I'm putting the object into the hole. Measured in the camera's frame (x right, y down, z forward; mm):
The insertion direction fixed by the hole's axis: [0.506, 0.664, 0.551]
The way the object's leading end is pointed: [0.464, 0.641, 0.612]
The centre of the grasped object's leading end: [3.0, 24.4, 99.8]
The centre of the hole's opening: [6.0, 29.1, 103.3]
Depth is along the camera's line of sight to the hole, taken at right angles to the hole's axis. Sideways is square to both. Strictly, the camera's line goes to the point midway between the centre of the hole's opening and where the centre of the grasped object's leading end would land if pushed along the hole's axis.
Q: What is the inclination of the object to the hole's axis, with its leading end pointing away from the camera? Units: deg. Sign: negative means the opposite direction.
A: 4.4
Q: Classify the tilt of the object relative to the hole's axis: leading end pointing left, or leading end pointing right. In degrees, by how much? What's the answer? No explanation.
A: Left, 0.4 deg
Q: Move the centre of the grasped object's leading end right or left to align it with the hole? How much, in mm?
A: Left, 0.5 mm
